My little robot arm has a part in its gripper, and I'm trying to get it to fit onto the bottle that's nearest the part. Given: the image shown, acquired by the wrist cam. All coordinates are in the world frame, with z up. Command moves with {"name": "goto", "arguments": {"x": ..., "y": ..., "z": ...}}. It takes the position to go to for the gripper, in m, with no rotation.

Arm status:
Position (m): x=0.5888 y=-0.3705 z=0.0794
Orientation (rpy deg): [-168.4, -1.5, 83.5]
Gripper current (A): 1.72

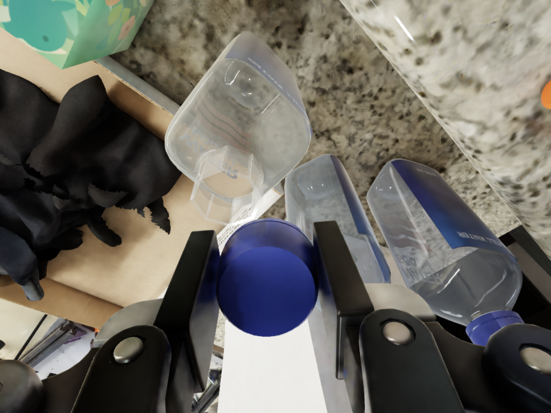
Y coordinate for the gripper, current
-0.3705 m

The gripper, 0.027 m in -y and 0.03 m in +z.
{"name": "goto", "arguments": {"x": 0.5888, "y": -0.3975, "z": 0.1094}}
